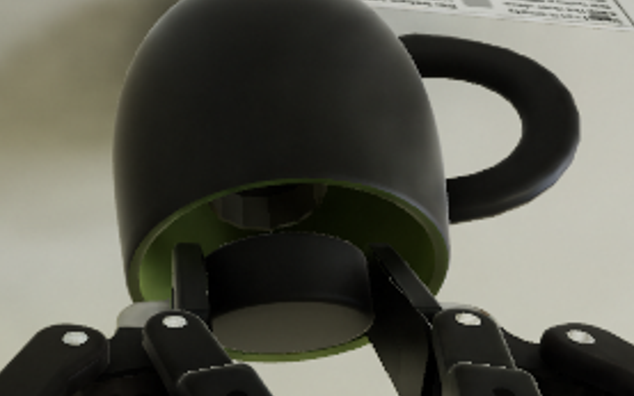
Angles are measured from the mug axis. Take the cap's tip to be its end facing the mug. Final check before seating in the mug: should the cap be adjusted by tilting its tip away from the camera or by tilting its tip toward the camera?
It should be adjusted by tilting its tip 13° away from the camera.
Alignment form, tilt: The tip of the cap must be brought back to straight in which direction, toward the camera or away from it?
The tip must be brought back 13° away from the camera.
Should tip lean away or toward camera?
away
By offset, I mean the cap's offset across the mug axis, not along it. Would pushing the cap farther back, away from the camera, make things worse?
No
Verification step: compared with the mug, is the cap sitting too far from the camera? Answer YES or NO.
NO
